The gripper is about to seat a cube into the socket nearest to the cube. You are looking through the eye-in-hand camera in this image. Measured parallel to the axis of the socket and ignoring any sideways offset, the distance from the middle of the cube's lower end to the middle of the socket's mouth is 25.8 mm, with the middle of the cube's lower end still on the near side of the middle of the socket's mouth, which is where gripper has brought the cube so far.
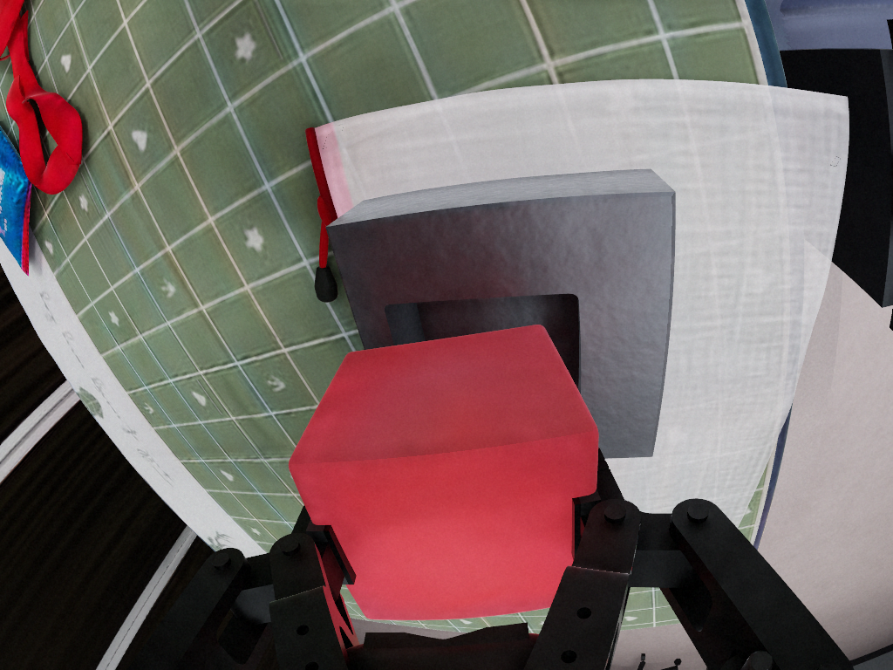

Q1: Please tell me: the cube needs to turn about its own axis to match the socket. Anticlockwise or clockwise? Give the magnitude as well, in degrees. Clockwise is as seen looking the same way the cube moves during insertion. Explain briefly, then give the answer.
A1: Across its leading end, its midline runs from [368, 429] to [549, 405]
Matched to the socket, that would run from [368, 430] to [549, 405]
So it's rolled about 0°
Answer: 0°

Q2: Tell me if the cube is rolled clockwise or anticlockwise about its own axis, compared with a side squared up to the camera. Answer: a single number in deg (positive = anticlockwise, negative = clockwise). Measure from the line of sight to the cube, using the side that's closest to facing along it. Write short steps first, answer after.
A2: Across its leading end, its midline runs from [368, 429] to [549, 405]
Square to the camera, that would run from [365, 418] to [549, 417]
So it's rolled about 8° anticlockwise
Answer: +8

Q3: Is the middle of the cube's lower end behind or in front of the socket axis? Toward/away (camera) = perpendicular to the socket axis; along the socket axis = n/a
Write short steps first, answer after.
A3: Leading end at [457, 419], socket at [489, 377]
Gap along the axis ≈ 25.8 mm
Pushed straight in, it lands at [469, 378]
Its miss has a component of 5.6 px away from the viewer
Scale that way ≈ 1.8 px/mm
Offset = 5.6 / 1.8 = 3.1 mm
Answer: Behind

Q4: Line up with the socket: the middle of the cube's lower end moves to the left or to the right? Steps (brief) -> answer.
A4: Leading end at [457, 419], socket at [489, 377]
Gap along the axis ≈ 25.8 mm
Pushed straight in, it lands at [469, 378]
Its miss has a component of 18.5 px to the left
Scale that way ≈ 2.32 px/mm
Offset = 18.5 / 2.32 = 8.0 mm
Answer: Right

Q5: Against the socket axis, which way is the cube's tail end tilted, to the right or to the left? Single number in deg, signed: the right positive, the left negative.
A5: +10

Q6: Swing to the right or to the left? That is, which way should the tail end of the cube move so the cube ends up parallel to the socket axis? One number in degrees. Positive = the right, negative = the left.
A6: -10

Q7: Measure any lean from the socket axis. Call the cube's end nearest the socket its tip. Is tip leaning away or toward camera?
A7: away

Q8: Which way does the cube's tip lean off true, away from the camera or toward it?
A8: Away
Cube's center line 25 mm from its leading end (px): [457, 459]
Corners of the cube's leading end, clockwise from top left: [345, 351], [543, 322], [552, 473], [388, 493]
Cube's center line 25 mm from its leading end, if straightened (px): [442, 467]
